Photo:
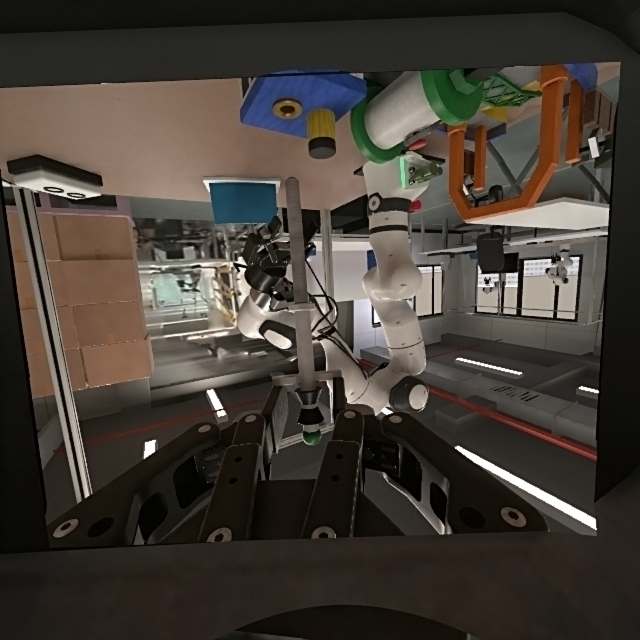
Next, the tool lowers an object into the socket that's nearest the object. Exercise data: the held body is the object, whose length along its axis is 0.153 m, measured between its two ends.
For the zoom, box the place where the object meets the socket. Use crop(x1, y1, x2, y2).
crop(180, 30, 380, 230)
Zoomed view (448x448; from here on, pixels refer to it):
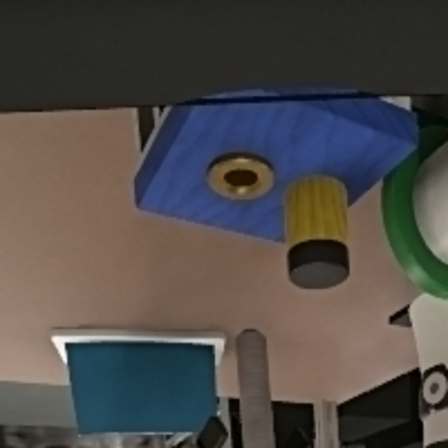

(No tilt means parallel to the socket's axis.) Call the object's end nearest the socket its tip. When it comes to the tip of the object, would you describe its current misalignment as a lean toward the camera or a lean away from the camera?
Away

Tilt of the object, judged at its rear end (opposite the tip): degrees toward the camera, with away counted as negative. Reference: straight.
8°

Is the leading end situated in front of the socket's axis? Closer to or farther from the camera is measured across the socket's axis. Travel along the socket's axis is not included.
Yes

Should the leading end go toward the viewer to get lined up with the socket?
No
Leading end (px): (250, 332)
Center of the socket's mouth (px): (241, 181)
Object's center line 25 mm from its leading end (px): (257, 430)
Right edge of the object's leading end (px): (264, 332)
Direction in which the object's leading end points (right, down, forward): [-0.08, -1.00, 0.00]
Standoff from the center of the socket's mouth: 37 mm
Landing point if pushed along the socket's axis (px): (239, 171)
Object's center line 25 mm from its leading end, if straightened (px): (256, 434)
